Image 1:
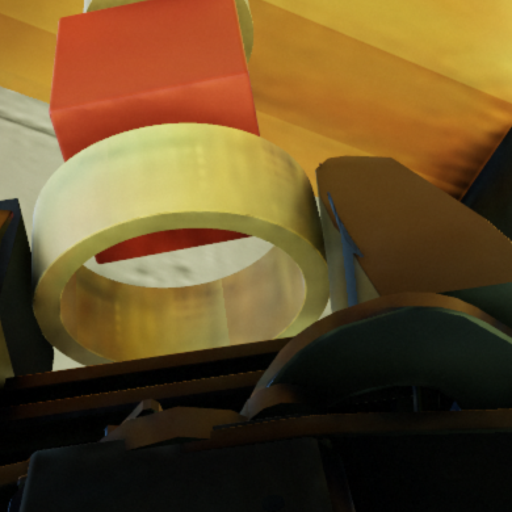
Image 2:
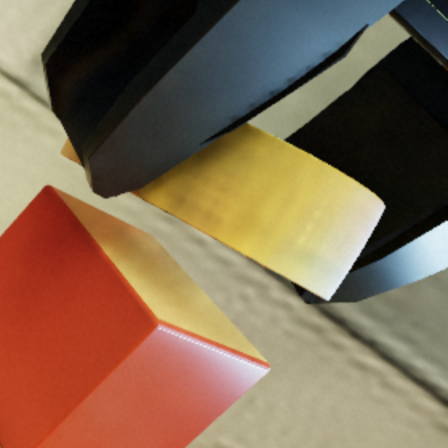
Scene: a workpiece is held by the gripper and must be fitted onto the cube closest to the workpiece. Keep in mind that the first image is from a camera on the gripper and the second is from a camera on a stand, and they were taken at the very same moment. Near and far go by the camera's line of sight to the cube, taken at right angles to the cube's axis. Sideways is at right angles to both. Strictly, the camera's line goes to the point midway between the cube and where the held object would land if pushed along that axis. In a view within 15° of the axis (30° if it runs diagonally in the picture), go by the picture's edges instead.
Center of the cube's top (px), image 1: (168, 176)
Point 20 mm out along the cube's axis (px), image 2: (250, 174)
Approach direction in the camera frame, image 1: [-0.05, -0.60, 0.79]
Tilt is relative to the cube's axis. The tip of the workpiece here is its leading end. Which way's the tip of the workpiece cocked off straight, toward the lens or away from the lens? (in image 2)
Toward
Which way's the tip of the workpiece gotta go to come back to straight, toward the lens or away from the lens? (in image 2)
Away
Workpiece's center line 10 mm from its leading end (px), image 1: (180, 276)
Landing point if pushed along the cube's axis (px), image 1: (173, 188)
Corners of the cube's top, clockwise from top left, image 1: (45, 110), (249, 71), (278, 235), (96, 268)
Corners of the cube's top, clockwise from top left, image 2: (45, 180), (152, 233), (276, 369), (158, 321)
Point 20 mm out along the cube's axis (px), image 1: (172, 258)
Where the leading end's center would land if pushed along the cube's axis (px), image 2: (144, 258)
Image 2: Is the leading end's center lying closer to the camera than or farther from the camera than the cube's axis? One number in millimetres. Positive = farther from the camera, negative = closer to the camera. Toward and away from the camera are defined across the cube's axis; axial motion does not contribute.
1.0
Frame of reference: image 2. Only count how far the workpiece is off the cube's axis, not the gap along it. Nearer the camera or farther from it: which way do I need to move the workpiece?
Nearer the camera.
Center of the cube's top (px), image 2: (155, 270)
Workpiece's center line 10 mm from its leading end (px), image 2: (215, 164)
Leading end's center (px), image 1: (175, 220)
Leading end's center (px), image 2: (182, 221)
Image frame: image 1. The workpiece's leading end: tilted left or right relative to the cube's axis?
Left
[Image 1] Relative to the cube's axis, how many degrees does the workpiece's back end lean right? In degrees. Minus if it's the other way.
2
